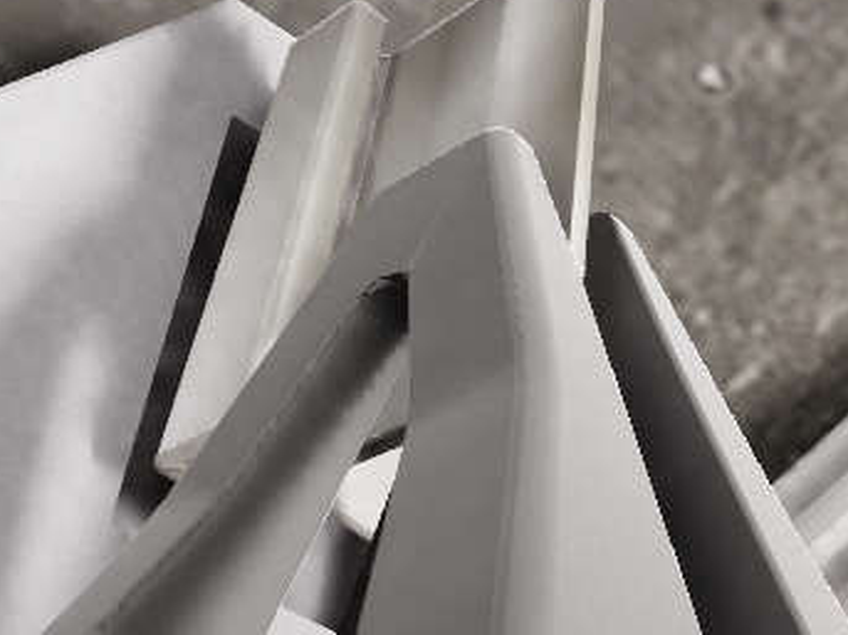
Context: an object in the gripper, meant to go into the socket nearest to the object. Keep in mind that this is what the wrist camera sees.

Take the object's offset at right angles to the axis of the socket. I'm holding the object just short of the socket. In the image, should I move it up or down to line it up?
down

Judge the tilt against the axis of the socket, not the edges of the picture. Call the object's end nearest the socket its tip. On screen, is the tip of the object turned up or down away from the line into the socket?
up

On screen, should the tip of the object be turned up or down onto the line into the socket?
down

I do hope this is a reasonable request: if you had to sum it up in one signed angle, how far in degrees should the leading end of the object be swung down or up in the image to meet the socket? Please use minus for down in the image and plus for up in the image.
-9°
